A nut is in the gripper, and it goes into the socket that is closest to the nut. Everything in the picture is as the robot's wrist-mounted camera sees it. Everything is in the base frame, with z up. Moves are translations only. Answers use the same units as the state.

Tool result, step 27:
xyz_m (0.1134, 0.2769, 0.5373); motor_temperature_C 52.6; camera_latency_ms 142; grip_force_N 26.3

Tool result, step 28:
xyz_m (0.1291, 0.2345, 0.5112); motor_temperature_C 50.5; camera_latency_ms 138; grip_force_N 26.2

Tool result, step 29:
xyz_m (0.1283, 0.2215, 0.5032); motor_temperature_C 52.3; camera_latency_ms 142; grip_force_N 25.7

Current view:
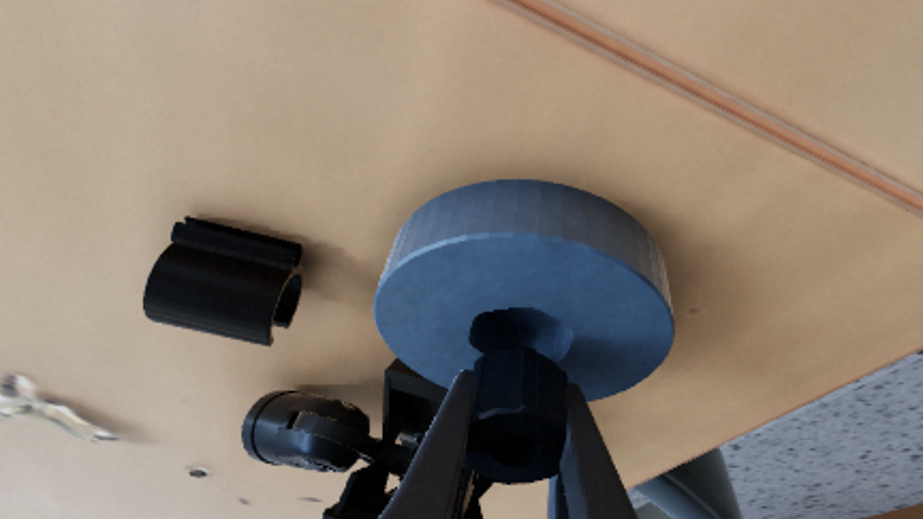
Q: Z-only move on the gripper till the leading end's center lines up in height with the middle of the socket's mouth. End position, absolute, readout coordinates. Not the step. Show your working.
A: Now at (0.1283, 0.2215, 0.5032)
Move by (0.0000, 0.0000, -0.0075)
x: 0.1283 + 0.0000 = 0.1283
y: 0.2215 + 0.0000 = 0.2215
z: 0.5032 - 0.0075 = 0.4957
=> (0.1283, 0.2215, 0.4957)
